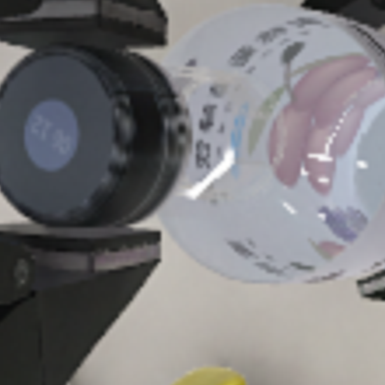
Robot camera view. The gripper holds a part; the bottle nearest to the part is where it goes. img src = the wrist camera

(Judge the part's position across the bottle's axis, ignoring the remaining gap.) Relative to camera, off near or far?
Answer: Far
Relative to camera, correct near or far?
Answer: Near
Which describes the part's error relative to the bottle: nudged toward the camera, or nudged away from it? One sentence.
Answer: It's nudged away from the camera.
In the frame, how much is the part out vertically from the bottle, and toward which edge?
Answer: 2.9 mm, toward the bottom edge
